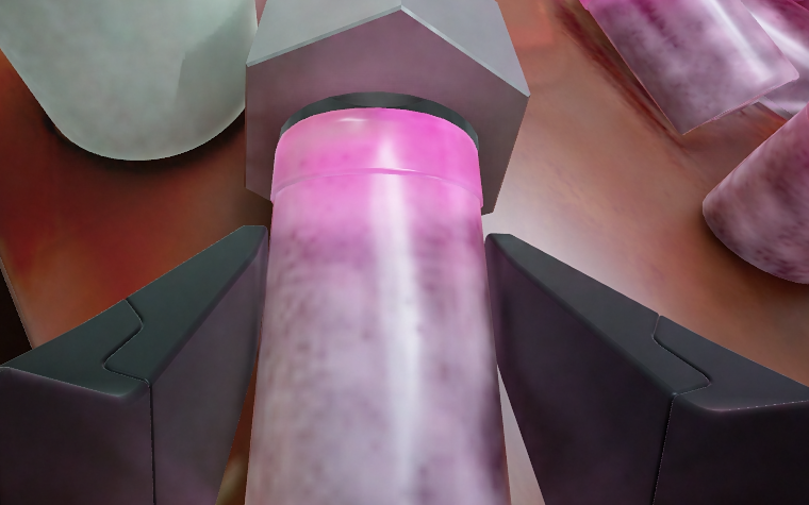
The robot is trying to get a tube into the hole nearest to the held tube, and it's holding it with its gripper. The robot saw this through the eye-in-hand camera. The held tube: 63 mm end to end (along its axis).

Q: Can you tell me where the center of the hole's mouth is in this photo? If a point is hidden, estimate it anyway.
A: (378, 145)

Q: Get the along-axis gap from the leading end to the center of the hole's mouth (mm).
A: 4.9

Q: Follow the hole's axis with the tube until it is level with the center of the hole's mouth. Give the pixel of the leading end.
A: (376, 117)

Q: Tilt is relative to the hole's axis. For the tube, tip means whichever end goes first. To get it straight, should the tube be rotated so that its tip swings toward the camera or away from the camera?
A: Away from the camera

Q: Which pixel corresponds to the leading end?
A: (376, 132)

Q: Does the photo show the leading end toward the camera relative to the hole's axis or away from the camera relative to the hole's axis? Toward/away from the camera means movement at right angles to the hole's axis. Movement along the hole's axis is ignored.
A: Toward

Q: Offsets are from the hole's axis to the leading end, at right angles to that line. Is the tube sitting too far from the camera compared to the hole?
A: No
